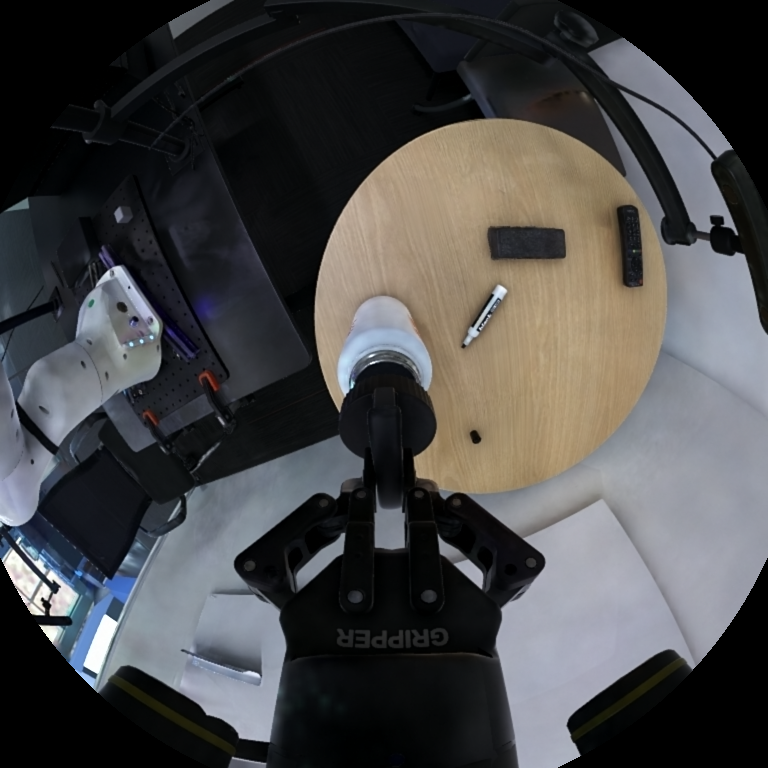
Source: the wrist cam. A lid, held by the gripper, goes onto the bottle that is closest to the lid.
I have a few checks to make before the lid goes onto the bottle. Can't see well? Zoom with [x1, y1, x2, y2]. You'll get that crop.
[260, 290, 490, 520]
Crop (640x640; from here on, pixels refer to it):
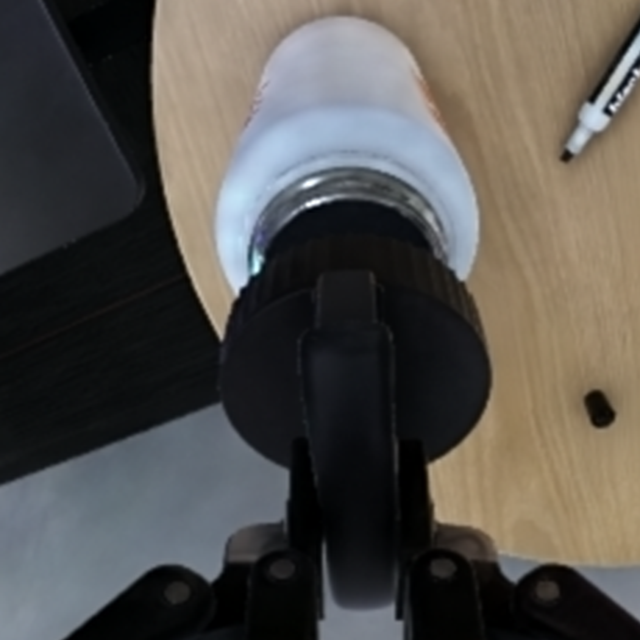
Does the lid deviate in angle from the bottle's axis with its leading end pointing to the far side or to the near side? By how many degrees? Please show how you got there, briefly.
If it were straight, the lid would be seen about 32° from end-on
It's seen about 39° from end-on
Its rear end leans 39 - 32 = 7° to the far side, so its leading end points to the near side
=> Near side, 7°
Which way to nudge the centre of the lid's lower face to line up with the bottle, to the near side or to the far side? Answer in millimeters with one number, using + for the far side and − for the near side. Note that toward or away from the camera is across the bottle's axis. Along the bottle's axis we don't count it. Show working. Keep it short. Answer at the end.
Leading end at [353, 339], bottle at [349, 283]
Gap along the axis ≈ 30.8 mm
Pushed straight on, it lands at [351, 285]
Its miss has a component of 2.3 px to the far side
Scale that way ≈ 2.96 px/mm
Offset = 2.3 / 2.96 = 0.8 mm
=> -0.8
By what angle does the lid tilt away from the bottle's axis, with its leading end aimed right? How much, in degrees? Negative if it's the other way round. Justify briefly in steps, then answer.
Leading end at [353, 339]
50 mm back along its center line: [357, 482]
If it were straight, that would be at [359, 460]
The difference has a component of 2.9 px left
At about 4.62 px/mm, that's 2.9 / 4.62 = 0.6 mm
Its rear end leans asin(0.6 / 50) = 1° that way, so its leading end points right
=> 1
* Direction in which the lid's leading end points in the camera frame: [-0.01, -0.55, 0.83]
